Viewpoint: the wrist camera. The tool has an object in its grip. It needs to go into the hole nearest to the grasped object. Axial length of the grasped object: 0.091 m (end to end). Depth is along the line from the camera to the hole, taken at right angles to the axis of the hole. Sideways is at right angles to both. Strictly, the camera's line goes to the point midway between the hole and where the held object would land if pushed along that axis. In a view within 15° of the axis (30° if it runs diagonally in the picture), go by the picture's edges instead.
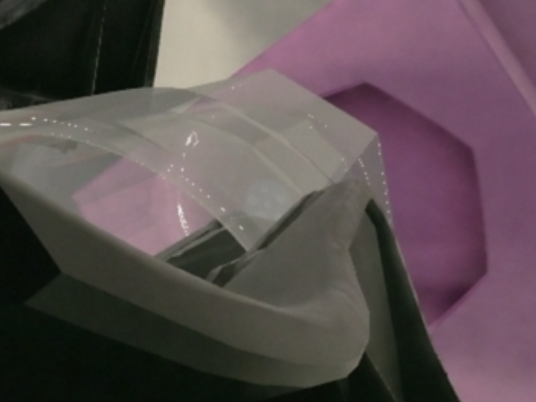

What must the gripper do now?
Tilt the object's tail end 8.8° toward the top of the picture, pivoting on its leading end. Shift the object 13.8 mm toward the bottom of the picture and 14.1 mm toward the viewer. Then slide it straight in.
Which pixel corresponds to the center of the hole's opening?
[350, 223]
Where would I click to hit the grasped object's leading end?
[269, 202]
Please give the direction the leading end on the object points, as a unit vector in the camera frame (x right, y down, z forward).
[0.28, -0.28, 0.92]
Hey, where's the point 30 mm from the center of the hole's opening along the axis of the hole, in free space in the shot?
[308, 250]
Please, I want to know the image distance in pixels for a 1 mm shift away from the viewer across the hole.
3.8
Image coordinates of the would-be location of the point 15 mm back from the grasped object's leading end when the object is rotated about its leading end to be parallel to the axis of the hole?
[244, 213]
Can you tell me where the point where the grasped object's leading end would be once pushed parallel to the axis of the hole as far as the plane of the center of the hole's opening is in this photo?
[278, 198]
